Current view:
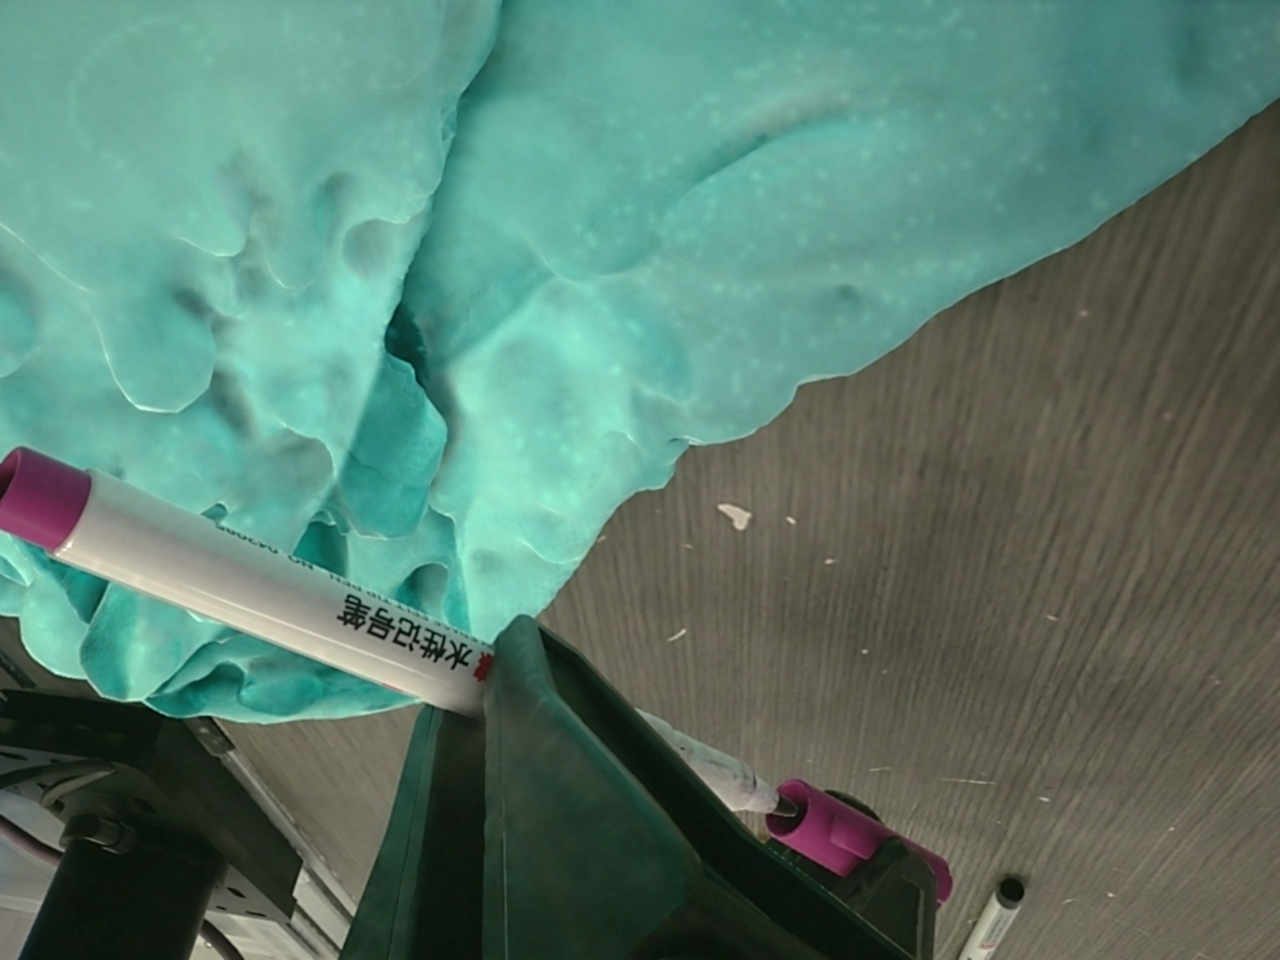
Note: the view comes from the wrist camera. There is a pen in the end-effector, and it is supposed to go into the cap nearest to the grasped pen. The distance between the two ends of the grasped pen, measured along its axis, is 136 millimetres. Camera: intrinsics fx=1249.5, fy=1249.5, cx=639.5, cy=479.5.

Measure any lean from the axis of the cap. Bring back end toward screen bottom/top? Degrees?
Toward screen top, 5°
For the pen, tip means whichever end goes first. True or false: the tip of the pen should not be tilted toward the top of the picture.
True
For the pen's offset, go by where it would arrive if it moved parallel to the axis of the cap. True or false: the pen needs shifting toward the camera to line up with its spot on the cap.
False
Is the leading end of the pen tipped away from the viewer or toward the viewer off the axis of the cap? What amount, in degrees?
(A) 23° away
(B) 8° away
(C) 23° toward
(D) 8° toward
B
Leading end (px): (794, 811)
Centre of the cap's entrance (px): (787, 808)
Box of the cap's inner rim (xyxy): [767, 783, 807, 833]
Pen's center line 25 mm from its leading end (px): (700, 771)
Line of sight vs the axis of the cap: 47°
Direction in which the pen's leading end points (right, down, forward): [0.67, 0.41, 0.62]
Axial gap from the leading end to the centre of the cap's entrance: 1.5 mm
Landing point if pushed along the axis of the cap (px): (800, 814)
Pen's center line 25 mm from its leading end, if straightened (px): (692, 752)
